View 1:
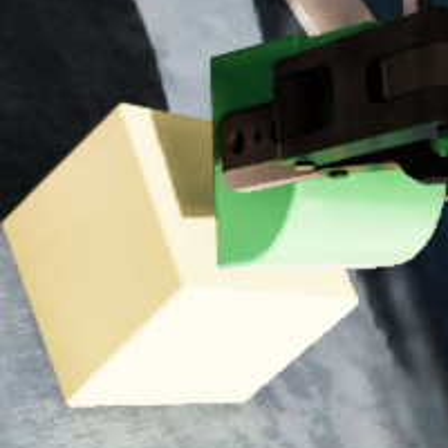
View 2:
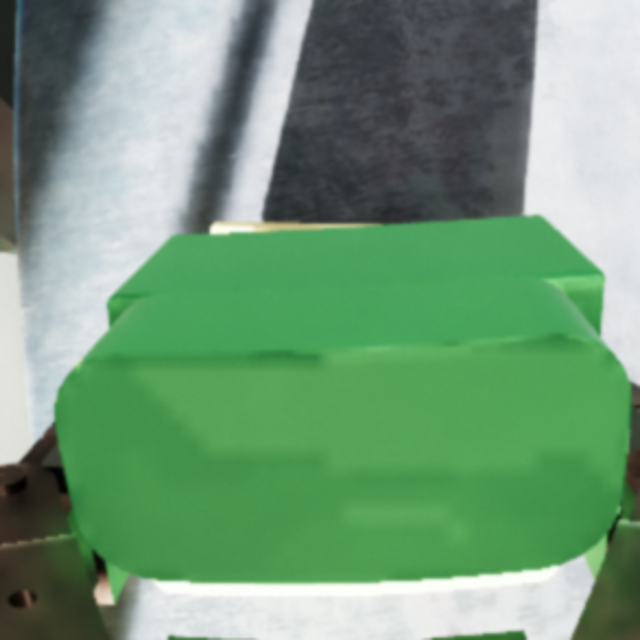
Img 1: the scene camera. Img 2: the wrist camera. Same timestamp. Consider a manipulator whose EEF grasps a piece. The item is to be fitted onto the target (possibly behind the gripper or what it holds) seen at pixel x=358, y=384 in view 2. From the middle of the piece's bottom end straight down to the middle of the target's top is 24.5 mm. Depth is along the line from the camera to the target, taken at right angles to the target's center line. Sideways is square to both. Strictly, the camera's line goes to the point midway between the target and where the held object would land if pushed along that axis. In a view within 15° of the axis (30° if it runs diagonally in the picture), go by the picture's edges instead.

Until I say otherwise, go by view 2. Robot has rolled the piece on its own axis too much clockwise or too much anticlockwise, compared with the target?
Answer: anticlockwise

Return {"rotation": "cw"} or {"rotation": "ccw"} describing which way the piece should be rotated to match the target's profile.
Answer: {"rotation": "cw"}

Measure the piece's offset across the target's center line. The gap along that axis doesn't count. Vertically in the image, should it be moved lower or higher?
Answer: Higher

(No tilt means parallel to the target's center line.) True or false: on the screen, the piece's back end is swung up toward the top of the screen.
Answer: False

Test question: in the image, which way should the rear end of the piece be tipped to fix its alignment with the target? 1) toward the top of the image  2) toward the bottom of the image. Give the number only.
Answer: 1
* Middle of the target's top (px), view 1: (244, 206)
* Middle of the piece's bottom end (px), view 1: (293, 170)
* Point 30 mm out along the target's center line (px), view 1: (301, 152)
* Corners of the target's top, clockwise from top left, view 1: (113, 97), (289, 136), (362, 302), (188, 294)
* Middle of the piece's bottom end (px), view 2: (356, 393)
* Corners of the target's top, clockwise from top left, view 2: (200, 218), (522, 222), (526, 547), (182, 540)
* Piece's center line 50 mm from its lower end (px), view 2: (352, 560)
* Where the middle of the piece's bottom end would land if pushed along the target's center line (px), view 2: (356, 398)
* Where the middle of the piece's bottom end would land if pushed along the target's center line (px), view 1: (246, 213)

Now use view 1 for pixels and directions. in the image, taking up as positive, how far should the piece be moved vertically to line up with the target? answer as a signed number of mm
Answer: +2.3 mm

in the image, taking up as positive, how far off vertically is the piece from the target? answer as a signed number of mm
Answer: -2.3 mm
